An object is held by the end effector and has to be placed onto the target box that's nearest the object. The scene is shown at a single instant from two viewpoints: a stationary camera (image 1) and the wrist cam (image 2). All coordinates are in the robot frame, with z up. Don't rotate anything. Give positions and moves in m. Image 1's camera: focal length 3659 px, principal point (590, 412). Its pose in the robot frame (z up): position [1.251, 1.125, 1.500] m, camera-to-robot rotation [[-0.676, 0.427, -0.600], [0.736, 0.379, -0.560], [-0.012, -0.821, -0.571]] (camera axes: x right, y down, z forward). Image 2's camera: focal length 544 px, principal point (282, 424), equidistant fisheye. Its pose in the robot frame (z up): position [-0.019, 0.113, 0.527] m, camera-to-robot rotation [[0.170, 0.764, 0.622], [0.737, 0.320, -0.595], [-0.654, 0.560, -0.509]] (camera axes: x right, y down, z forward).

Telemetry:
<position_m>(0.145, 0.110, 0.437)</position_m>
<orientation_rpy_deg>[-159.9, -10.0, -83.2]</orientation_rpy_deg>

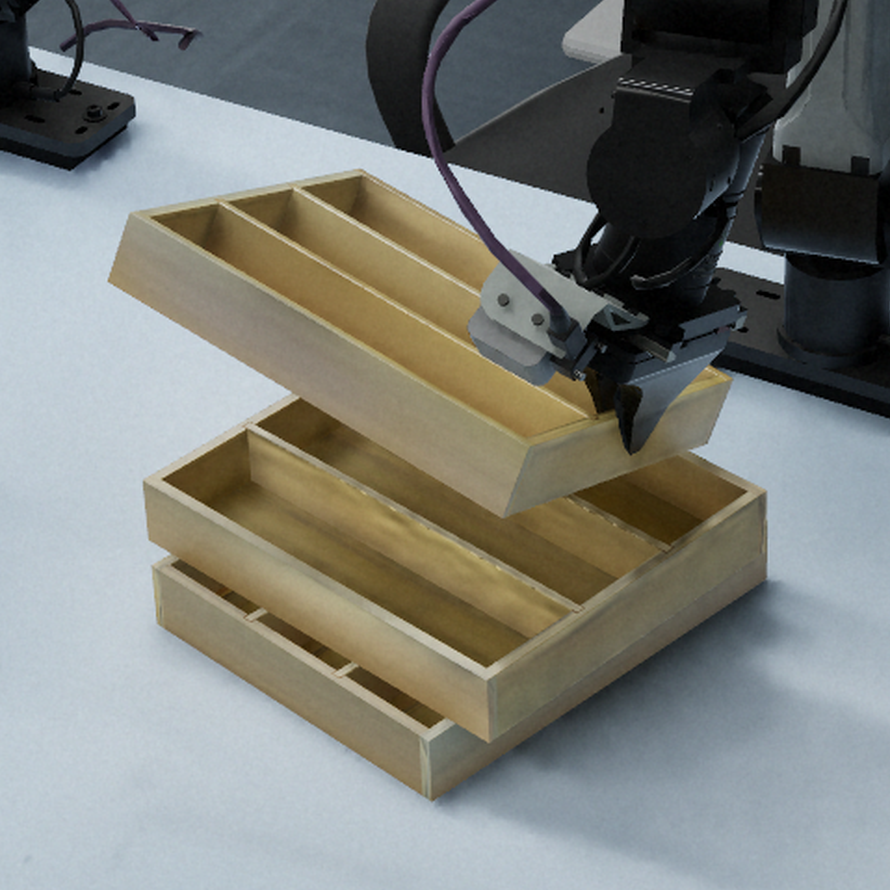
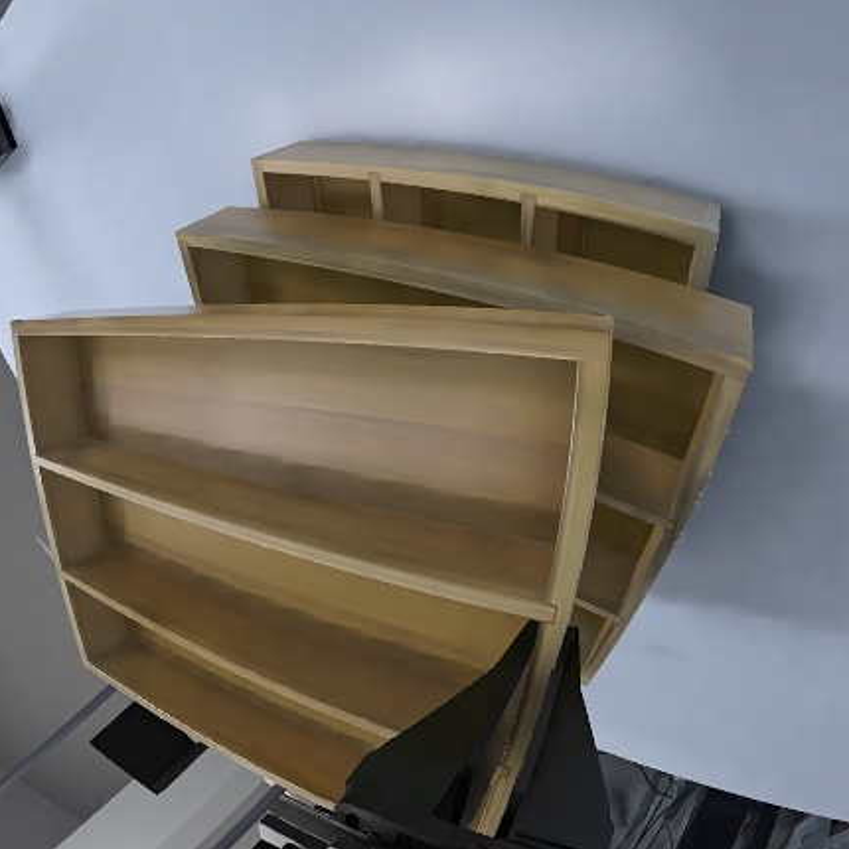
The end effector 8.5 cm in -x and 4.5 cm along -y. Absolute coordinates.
(0.060, 0.065, 0.437)
